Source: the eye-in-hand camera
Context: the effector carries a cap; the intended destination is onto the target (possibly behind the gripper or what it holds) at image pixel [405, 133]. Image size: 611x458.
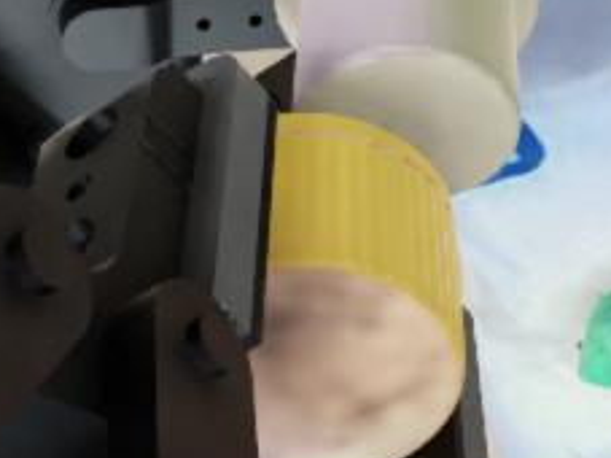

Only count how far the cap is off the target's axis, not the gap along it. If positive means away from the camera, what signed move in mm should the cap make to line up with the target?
-3.9 mm
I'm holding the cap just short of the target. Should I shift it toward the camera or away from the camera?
I should shift it toward the camera.
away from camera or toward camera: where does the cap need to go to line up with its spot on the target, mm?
toward camera, 3.9 mm
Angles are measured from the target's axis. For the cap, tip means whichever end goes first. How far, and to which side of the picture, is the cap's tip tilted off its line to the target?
2° to the left
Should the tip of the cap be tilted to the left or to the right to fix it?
The tip should be tilted to the right.
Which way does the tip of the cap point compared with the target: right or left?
Left
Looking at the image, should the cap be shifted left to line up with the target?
No
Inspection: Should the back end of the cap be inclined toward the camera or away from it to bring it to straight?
The back end should be inclined 10° away from the camera.
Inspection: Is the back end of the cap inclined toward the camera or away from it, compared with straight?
The back end is inclined 10° toward the camera.
